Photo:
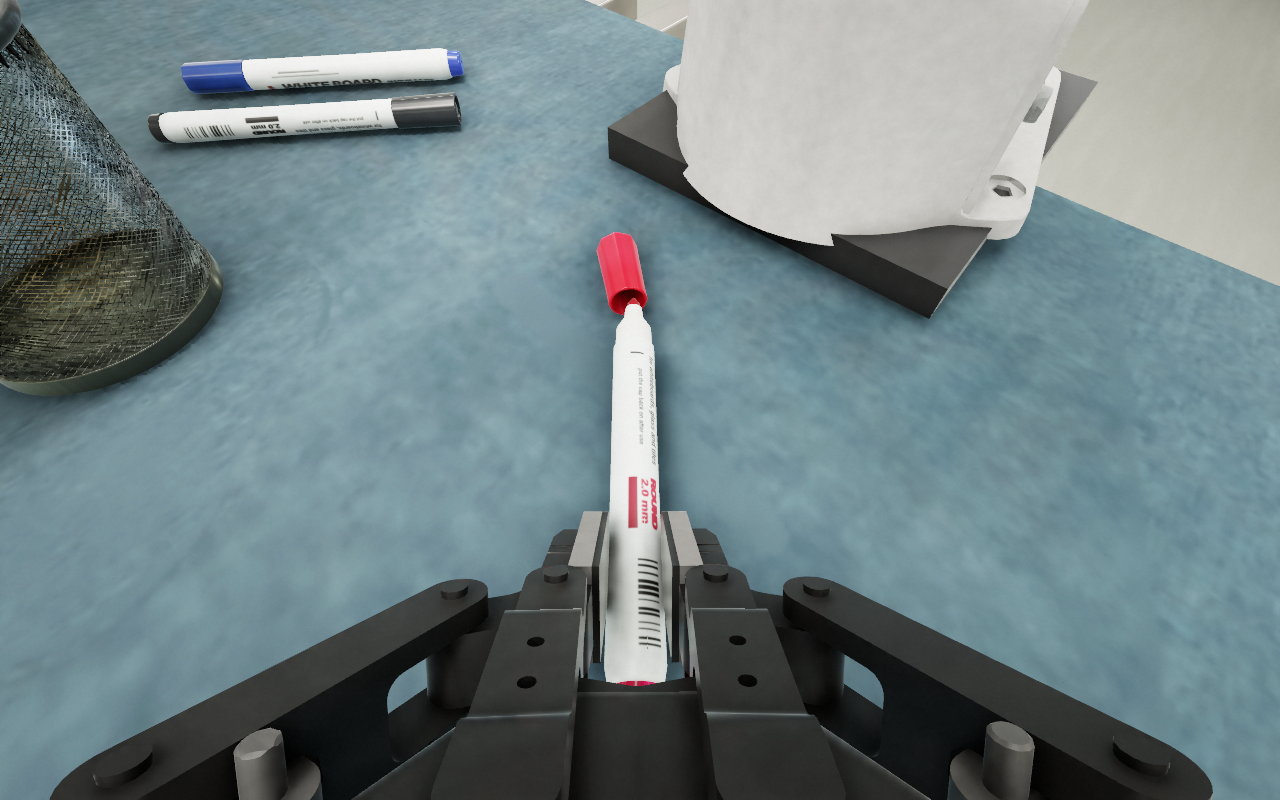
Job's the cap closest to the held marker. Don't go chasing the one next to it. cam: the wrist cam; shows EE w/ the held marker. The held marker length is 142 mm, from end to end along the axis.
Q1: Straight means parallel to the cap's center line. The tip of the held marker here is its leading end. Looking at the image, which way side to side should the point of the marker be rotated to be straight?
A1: Left
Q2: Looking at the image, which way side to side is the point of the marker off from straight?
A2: Right
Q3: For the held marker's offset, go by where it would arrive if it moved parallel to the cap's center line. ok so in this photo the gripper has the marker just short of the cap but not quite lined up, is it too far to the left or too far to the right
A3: too far to the right
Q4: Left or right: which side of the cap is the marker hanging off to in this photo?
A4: right
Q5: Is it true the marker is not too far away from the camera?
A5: Yes
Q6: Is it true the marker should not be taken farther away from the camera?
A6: No
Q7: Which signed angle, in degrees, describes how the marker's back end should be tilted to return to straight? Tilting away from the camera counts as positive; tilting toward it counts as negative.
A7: +4°
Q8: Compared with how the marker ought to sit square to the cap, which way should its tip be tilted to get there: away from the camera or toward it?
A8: Toward it
